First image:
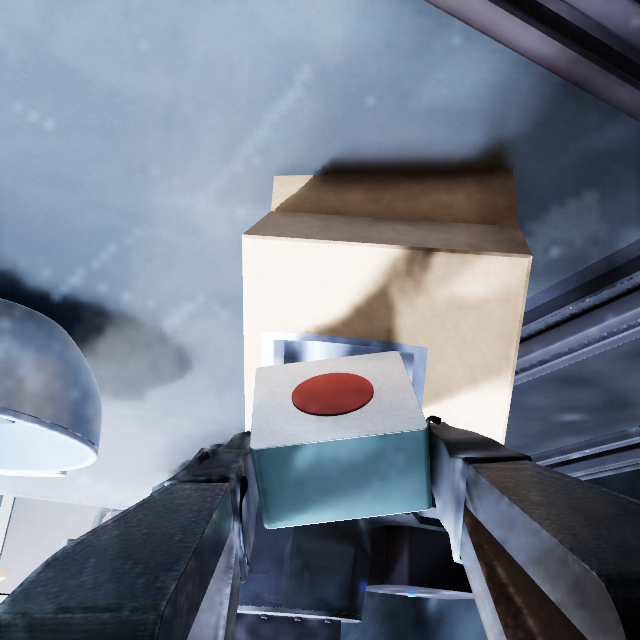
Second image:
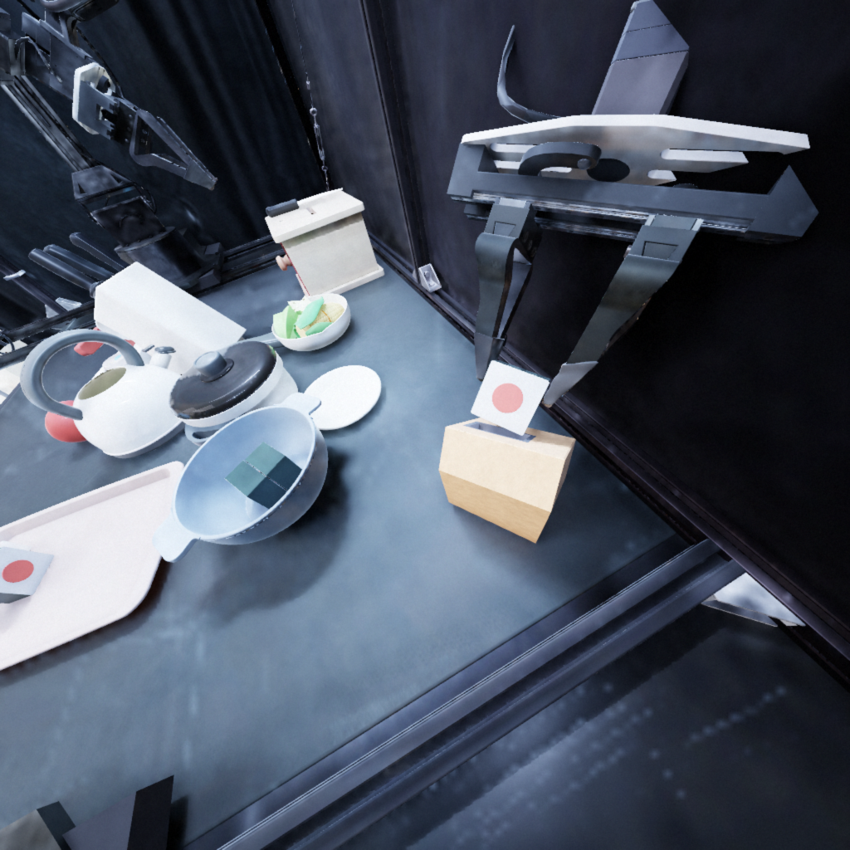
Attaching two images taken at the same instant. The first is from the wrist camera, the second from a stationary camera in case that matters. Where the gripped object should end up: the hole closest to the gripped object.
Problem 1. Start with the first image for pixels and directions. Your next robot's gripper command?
Tilt the gripped object's back end 13 degrees left, pivoting on its leading end. Twist it 8 degrees clockwise, as seen from its back end. Move the gripped object 1 mm right and 1 mm toward the camera. Then guide it straight in.
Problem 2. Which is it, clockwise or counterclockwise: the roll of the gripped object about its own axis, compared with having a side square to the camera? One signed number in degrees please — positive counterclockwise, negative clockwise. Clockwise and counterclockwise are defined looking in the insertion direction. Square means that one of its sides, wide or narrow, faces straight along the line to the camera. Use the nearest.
-1
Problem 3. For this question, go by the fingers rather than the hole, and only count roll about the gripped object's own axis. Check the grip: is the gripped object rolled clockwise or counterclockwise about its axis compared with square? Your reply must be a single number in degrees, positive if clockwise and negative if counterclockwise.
-5
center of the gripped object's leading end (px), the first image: [331, 393]
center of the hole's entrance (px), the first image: [341, 382]
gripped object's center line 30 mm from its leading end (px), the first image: [340, 464]
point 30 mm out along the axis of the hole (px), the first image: [321, 442]
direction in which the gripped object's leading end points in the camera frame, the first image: [-0.05, -0.39, 0.92]
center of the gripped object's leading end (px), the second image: [498, 421]
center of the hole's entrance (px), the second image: [499, 430]
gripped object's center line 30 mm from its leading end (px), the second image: [517, 378]
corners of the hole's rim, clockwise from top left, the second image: [467, 426], [480, 422], [531, 435], [522, 440]
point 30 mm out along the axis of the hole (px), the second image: [508, 385]
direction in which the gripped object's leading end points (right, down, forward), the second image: [-0.30, 0.88, 0.36]
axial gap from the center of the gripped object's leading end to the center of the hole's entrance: 6 mm
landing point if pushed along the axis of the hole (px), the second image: [496, 430]
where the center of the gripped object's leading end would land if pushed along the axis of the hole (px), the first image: [335, 382]
